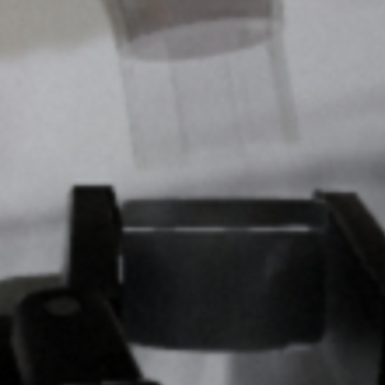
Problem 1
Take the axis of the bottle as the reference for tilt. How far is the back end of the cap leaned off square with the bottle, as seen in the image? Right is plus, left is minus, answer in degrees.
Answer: -8°
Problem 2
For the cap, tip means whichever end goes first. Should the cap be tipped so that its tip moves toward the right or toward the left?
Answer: Its tip should move toward the left.
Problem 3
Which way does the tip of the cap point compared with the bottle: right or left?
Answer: Right
